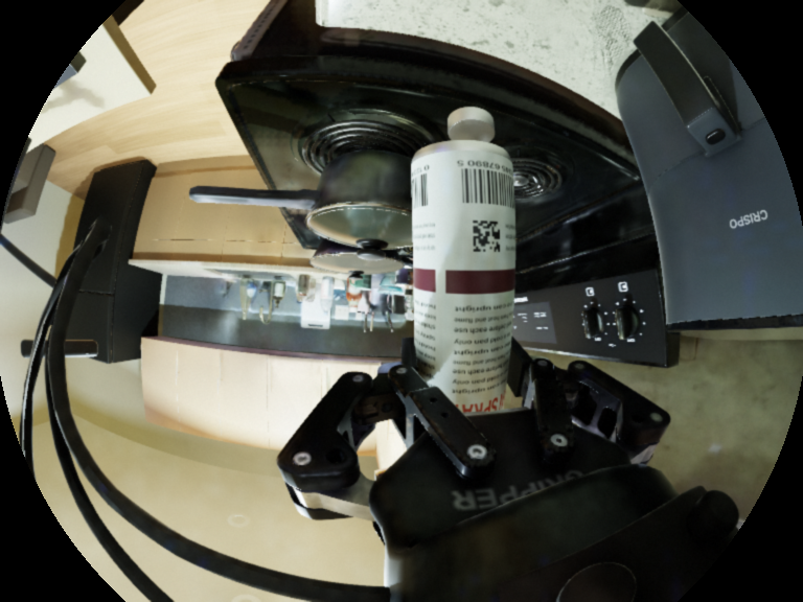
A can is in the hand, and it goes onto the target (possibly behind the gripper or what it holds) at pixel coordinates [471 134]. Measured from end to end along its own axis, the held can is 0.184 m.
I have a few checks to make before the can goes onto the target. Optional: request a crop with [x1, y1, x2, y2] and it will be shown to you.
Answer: [270, 70, 590, 390]
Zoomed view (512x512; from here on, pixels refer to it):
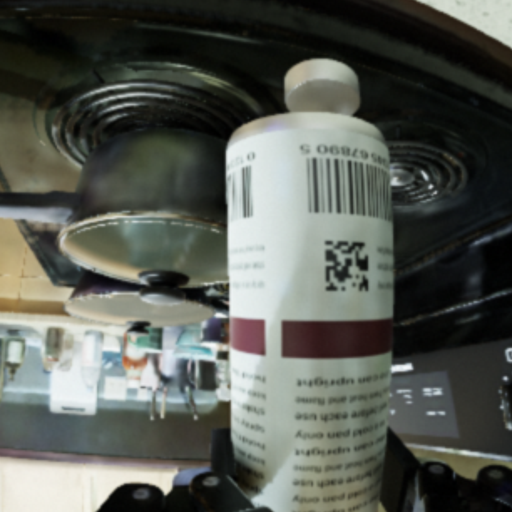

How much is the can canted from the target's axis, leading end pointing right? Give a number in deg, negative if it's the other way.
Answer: -1

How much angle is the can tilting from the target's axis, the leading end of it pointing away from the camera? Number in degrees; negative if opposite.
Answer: -16

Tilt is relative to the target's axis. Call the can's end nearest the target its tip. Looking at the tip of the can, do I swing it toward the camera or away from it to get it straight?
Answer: Away

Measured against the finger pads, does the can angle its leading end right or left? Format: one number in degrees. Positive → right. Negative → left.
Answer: 0
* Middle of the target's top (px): [322, 103]
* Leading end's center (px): [306, 137]
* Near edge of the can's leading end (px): [303, 110]
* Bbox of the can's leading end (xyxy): [230, 110, 383, 158]
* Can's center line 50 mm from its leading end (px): [311, 287]
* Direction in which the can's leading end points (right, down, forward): [-0.02, -0.98, -0.19]
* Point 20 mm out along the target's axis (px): [325, 149]

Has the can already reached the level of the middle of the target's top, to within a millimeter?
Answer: No
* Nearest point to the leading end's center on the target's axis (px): [325, 137]
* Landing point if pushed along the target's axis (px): [304, 103]
